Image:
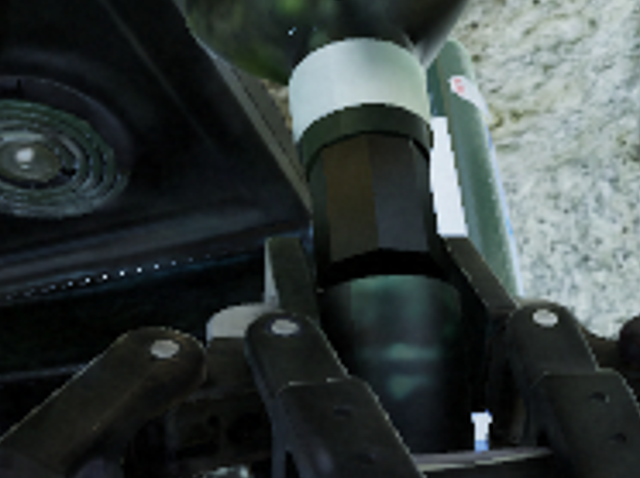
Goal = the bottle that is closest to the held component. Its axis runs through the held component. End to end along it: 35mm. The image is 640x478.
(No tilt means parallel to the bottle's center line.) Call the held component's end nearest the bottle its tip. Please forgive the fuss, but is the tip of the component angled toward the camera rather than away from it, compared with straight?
Yes
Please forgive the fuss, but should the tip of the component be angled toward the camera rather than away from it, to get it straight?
No
